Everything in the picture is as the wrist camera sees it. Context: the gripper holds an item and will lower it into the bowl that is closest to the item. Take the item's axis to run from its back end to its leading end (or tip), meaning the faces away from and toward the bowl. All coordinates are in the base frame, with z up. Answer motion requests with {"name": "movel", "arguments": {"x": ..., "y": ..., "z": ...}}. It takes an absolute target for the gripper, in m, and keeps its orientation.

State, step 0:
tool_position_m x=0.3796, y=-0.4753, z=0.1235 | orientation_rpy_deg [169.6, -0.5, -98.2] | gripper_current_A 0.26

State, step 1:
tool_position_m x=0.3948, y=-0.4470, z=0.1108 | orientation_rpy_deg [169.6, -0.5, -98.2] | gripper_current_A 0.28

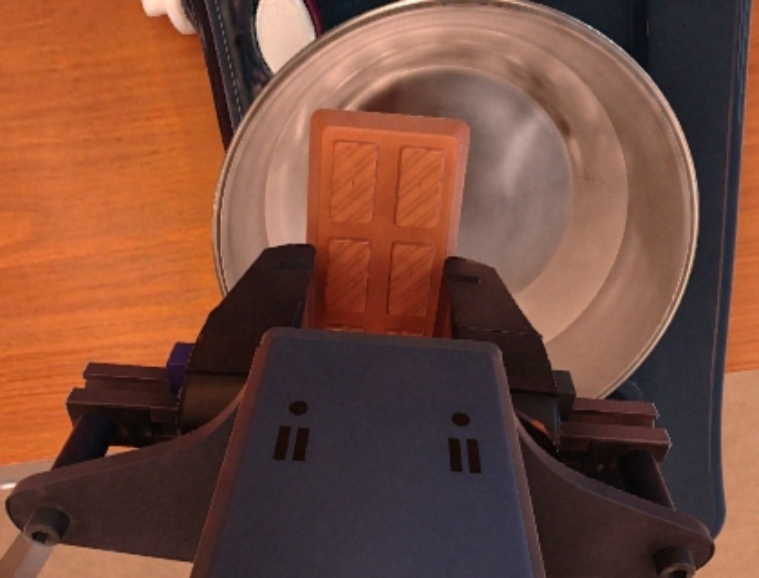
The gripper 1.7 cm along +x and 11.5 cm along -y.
{"name": "movel", "arguments": {"x": 0.4118, "y": -0.5620, "z": 0.1108}}

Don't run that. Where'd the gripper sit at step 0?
x=0.3796, y=-0.4753, z=0.1235

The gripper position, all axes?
x=0.3948, y=-0.4470, z=0.1108
